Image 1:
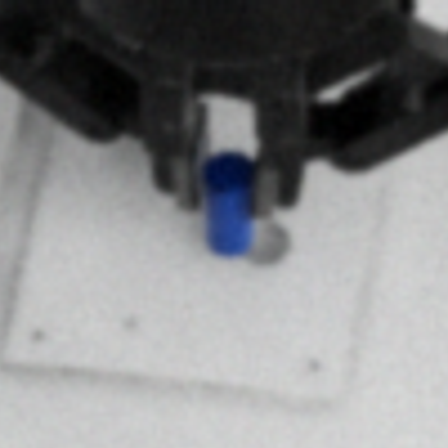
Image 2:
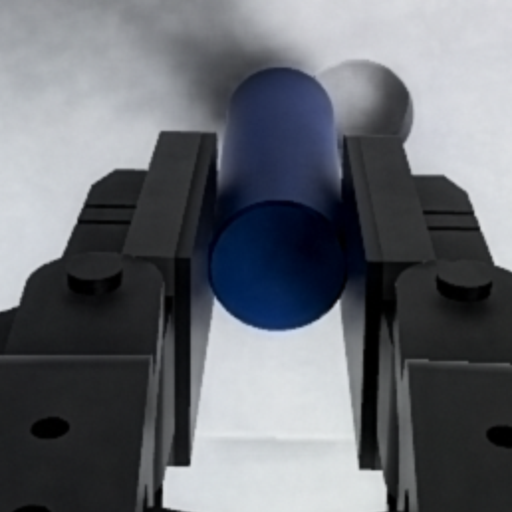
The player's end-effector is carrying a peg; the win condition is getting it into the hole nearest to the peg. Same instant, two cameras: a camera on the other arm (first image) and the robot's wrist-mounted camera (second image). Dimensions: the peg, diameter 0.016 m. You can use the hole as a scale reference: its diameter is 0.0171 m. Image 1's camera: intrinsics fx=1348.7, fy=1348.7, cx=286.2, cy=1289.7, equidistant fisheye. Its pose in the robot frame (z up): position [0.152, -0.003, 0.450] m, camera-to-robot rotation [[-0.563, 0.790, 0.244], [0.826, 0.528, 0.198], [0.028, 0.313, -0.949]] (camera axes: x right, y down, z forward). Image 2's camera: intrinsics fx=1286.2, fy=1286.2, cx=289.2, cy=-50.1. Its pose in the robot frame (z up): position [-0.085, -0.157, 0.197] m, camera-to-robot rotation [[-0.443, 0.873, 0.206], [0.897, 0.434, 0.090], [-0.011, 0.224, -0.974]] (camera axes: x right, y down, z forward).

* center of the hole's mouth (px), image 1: (263,242)
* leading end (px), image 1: (229,238)
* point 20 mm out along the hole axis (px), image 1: (264,216)
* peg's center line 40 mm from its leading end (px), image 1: (229,184)
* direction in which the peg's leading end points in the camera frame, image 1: [-0.04, -0.31, 0.95]
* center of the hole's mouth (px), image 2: (355,114)
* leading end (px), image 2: (280,117)
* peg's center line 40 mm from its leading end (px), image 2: (278,233)
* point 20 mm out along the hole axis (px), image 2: (360,166)
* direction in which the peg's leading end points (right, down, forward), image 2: [0.00, -0.22, 0.98]
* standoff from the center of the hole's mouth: 0.7 mm
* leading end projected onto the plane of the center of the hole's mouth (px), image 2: (280,115)
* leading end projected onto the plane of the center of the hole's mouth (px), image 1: (229,239)
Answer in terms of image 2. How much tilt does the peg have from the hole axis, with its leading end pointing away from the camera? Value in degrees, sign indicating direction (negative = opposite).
0
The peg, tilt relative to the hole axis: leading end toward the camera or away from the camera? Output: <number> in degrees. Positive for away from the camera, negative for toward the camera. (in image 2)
0
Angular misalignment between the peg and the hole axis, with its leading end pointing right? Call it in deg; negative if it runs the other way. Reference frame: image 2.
-1
